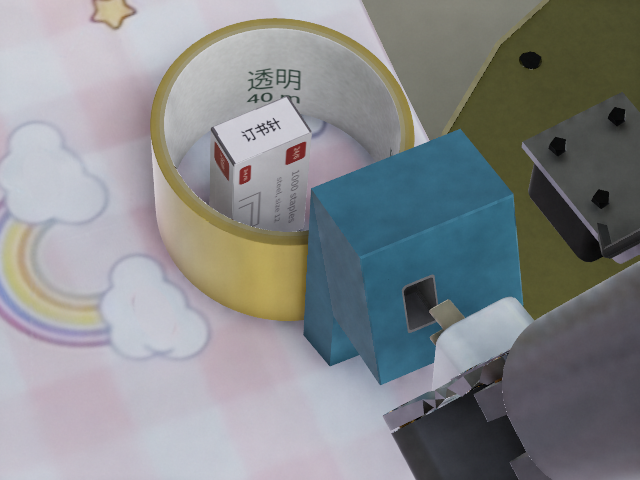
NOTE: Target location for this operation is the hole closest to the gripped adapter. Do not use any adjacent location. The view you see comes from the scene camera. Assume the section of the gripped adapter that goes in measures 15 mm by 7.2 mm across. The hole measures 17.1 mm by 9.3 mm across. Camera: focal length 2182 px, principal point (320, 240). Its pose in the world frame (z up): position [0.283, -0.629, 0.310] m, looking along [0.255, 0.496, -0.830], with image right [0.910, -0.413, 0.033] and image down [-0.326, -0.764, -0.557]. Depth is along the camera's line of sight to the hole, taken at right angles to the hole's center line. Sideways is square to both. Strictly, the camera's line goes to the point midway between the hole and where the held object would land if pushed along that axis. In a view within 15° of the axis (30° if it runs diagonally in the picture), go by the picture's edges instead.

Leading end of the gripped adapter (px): (438, 317)
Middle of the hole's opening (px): (421, 304)
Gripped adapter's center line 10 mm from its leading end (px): (458, 343)
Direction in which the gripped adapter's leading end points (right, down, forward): [-0.53, -0.69, 0.50]
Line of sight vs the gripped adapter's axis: 64°
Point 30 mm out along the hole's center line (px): (469, 371)
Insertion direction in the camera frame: [-0.41, -0.59, 0.70]
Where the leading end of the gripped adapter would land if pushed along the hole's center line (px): (418, 290)
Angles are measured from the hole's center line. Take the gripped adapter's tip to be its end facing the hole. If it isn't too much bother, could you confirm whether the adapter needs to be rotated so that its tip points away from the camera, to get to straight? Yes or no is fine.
Yes
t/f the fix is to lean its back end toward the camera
true
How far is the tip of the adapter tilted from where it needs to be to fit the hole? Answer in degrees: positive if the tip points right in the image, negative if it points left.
-2°
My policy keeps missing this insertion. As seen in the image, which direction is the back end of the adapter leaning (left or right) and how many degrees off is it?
Right, 2 degrees
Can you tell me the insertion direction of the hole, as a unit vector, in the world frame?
[0.00, 0.96, -0.26]
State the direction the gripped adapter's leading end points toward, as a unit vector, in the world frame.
[-0.13, 0.99, -0.05]
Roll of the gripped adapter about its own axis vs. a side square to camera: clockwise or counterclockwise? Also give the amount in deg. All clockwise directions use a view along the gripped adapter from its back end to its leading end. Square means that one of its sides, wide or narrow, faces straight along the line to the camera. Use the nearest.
20° clockwise
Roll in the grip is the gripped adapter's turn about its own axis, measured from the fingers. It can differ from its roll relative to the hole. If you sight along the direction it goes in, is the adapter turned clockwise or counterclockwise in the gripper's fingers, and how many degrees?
Counterclockwise, 3 degrees
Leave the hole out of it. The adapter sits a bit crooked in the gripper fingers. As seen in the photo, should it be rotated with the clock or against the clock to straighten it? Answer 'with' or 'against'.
with
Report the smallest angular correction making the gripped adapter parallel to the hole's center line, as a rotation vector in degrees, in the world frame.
[-12, -2, -7]
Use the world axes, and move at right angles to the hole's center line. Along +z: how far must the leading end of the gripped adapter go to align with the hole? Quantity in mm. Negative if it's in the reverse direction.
-5.3
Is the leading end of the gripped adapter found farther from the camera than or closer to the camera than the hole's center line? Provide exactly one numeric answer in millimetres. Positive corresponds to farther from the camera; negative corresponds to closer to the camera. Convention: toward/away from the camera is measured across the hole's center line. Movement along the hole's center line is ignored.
-5.3
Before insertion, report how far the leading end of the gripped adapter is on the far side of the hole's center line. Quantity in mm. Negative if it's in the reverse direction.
-5.3
